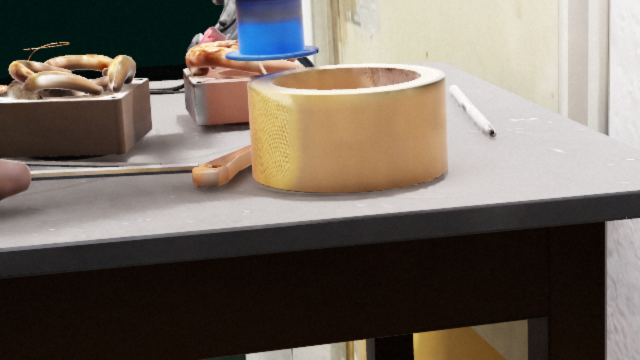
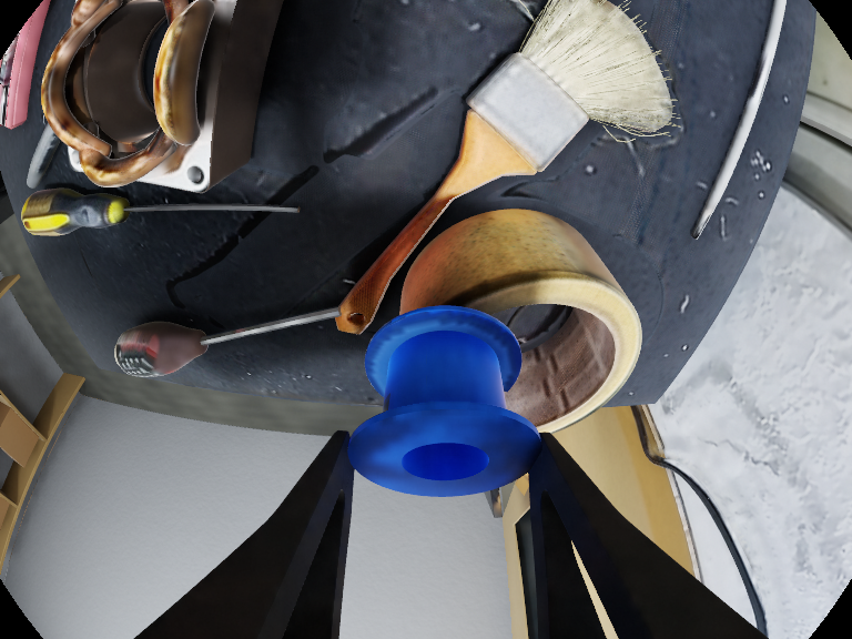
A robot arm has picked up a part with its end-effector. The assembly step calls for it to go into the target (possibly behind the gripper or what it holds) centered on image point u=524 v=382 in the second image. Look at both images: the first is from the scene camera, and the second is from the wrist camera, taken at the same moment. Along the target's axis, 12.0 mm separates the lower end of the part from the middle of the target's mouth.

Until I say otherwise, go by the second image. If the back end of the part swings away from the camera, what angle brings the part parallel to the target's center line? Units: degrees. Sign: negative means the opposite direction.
0.7
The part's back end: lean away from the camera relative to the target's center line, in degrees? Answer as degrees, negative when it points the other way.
-0.7
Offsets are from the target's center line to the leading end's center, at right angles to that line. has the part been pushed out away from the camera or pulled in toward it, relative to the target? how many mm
pulled in toward the camera, 30.9 mm
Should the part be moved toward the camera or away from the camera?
away from the camera
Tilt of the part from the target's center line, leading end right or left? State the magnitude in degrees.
0.6 degrees right
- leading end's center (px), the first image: (272, 54)
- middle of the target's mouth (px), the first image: (346, 77)
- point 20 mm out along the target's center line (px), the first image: (345, 39)
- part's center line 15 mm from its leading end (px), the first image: (270, 26)
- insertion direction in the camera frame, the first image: [0.05, 0.97, 0.22]
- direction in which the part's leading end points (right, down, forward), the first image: [0.06, 0.98, 0.21]
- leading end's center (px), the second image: (443, 367)
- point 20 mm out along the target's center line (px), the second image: (534, 423)
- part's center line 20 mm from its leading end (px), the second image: (445, 419)
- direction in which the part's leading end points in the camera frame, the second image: [0.01, -0.64, 0.77]
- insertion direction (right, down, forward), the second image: [0.00, -0.65, 0.76]
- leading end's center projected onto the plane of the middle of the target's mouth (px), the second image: (442, 341)
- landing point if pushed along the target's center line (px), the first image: (273, 77)
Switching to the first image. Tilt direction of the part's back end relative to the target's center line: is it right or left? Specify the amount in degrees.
0.9 degrees left
